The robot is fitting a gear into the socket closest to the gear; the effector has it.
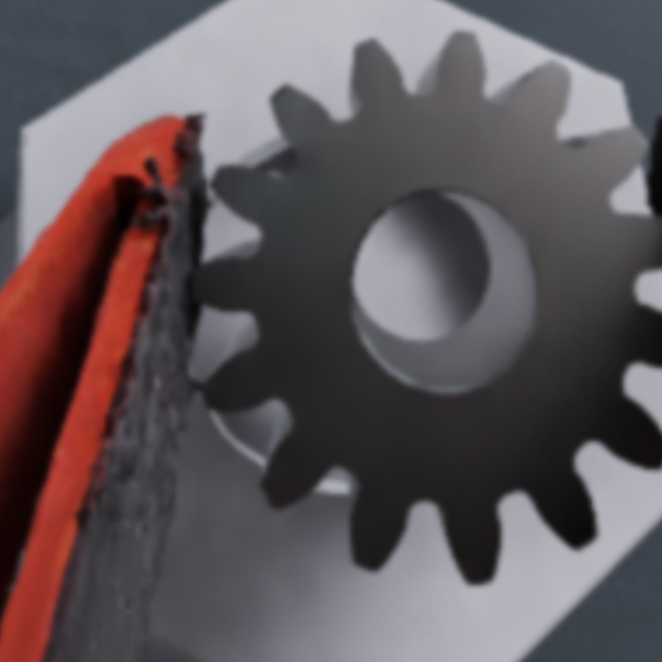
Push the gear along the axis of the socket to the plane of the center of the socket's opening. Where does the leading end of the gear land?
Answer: [383, 280]
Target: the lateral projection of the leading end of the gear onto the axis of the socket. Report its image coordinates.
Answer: [382, 279]
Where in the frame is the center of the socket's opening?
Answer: [353, 293]
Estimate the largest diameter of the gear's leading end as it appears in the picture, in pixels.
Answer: 423 px
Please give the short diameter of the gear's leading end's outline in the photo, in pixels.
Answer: 392 px
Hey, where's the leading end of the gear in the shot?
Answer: [419, 263]
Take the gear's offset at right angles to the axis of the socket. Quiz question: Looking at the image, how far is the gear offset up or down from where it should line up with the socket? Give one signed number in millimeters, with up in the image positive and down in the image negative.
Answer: +1.6 mm
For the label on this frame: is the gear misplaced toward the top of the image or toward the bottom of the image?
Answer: Top
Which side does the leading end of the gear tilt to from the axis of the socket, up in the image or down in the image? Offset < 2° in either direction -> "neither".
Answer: Up
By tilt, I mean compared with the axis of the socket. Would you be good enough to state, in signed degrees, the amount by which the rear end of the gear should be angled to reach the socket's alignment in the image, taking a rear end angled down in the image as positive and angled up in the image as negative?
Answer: -9°
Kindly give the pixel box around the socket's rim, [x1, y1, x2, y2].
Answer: [176, 120, 523, 496]
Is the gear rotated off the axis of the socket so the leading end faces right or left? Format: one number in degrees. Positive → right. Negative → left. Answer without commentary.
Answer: 6
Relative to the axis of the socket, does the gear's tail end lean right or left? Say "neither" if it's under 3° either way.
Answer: Left
